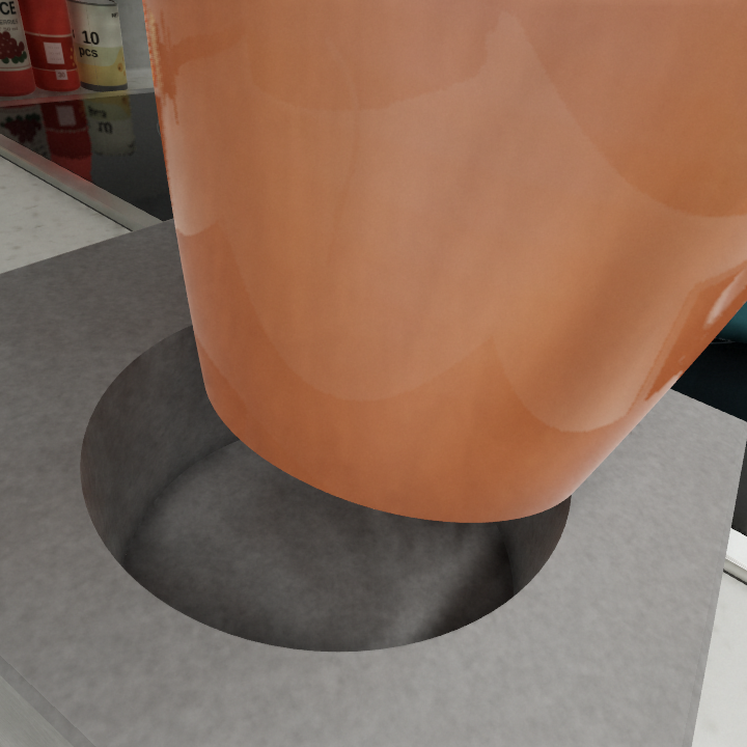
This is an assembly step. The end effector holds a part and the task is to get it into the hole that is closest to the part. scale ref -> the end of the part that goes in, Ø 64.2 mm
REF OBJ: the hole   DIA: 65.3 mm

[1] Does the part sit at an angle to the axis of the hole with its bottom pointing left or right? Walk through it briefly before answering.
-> Bottom at [401, 396]
30 mm back along its center line: [468, 166]
If it were straight, that would be at [444, 172]
The difference has a component of 26.8 px right
At about 9.37 px/mm, that's 26.8 / 9.37 = 2.9 mm
Its upper end leans asin(2.9 / 30) = 6° that way, so its bottom points left
Answer: Left
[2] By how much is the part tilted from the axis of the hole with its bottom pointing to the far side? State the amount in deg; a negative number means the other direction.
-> -11
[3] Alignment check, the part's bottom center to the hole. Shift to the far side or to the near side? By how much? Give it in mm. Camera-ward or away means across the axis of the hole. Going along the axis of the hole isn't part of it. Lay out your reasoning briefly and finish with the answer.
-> Bottom at [401, 396], hole at [343, 423]
Gap along the axis ≈ 7.3 mm
Pushed straight in, it lands at [394, 436]
Its miss has a component of 6.1 px to the near side
Scale that way ≈ 4.87 px/mm
Offset = 6.1 / 4.87 = 1.3 mm
Answer: Far side, 1.3 mm
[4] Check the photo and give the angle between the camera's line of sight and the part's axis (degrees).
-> 62°
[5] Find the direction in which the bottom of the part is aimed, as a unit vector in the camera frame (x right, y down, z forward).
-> [-0.26, 0.87, 0.42]
